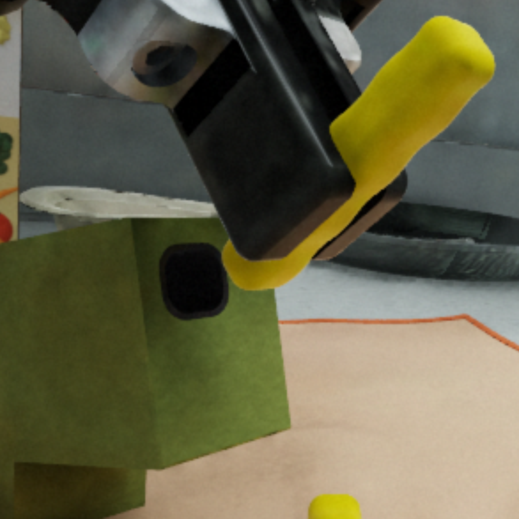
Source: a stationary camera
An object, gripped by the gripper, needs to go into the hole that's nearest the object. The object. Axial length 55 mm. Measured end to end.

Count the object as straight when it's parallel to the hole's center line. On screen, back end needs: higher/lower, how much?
Lower, 30°
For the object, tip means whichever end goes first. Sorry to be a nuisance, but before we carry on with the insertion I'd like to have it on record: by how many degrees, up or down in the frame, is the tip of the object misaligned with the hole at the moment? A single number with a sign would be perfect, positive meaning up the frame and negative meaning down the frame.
-30°
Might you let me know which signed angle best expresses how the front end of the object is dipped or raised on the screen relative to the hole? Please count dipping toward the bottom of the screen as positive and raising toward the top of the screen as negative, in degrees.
+30°
